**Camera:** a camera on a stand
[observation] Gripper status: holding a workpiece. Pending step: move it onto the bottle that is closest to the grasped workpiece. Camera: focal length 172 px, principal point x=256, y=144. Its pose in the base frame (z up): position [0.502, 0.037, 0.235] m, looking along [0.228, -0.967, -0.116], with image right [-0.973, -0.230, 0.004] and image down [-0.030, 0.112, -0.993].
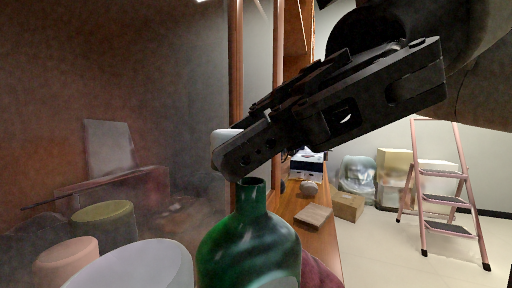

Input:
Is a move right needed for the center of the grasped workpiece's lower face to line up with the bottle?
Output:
Yes

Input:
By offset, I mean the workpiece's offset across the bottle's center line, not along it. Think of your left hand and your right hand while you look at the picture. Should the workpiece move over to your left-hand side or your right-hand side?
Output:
It should move over to the right-hand side.

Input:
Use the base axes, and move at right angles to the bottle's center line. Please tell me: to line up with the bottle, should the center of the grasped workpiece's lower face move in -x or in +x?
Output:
-x

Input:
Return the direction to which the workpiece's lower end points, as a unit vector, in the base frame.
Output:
[0.06, -0.06, -1.00]

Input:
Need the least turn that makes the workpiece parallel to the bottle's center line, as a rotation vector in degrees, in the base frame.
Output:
[4, 4, 0]

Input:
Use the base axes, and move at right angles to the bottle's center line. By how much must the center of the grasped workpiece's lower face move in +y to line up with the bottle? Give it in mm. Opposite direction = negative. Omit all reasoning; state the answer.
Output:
-6

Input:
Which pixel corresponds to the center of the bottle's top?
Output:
x=250, y=181

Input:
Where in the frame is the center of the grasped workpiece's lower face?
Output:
x=233, y=165

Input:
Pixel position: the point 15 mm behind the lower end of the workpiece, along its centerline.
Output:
x=234, y=144

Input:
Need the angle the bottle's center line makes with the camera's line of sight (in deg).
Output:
71°

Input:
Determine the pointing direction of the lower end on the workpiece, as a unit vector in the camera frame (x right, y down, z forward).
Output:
[-0.05, 0.98, 0.19]

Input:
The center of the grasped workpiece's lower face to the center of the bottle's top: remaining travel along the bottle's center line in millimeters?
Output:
12 mm

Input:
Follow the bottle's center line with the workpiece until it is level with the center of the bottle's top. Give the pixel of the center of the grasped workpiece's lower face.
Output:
x=233, y=182
